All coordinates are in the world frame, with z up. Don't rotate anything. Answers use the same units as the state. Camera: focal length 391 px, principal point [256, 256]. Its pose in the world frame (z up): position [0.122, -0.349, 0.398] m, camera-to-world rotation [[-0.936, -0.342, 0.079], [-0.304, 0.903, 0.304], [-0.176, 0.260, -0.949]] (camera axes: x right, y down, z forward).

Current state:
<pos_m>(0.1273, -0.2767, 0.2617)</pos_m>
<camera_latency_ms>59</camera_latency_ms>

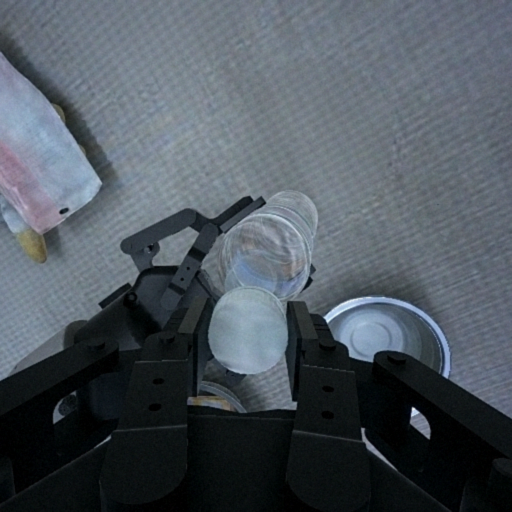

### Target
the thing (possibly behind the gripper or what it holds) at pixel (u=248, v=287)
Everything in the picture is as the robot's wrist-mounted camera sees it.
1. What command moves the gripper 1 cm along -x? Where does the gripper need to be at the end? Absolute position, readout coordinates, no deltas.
(0.1173, -0.2767, 0.2617)
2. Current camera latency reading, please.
59 ms
